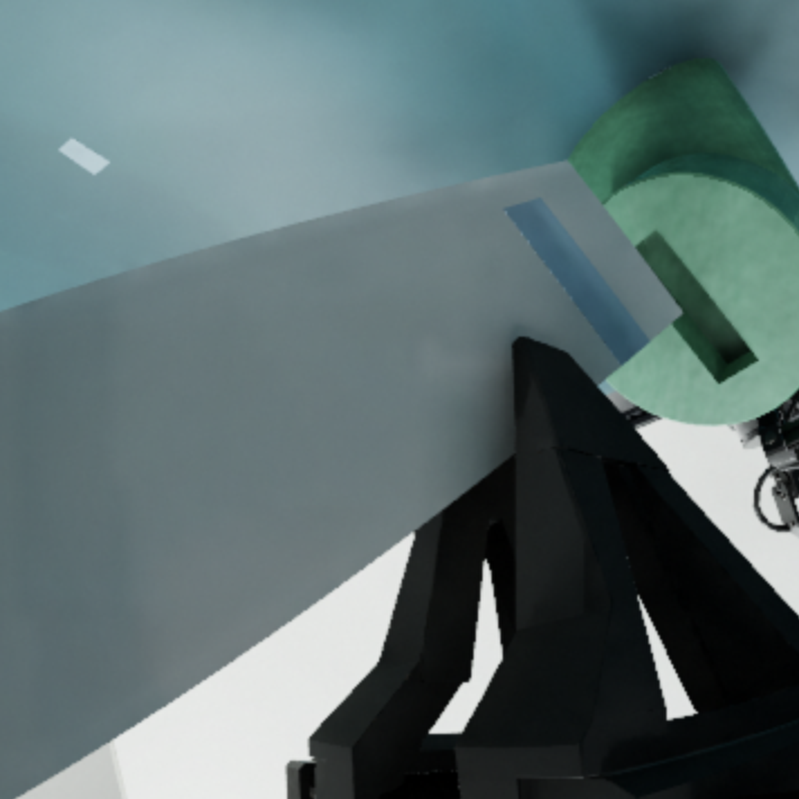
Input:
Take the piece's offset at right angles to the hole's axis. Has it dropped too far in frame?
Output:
No

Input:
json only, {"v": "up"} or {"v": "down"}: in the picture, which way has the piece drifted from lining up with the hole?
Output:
{"v": "up"}

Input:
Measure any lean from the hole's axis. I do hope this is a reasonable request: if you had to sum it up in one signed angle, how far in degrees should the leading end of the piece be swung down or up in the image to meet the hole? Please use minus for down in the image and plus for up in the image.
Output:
+5°

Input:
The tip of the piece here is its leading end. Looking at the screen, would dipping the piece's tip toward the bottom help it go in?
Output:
No

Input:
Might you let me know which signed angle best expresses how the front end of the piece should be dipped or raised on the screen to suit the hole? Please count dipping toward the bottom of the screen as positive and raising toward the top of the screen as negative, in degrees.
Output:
-5°

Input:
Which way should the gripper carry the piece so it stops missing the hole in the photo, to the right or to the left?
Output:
It should carry it to the right.

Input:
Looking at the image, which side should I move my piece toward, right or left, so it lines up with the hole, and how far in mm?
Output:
Right, 20 mm

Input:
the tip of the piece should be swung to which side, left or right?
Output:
left
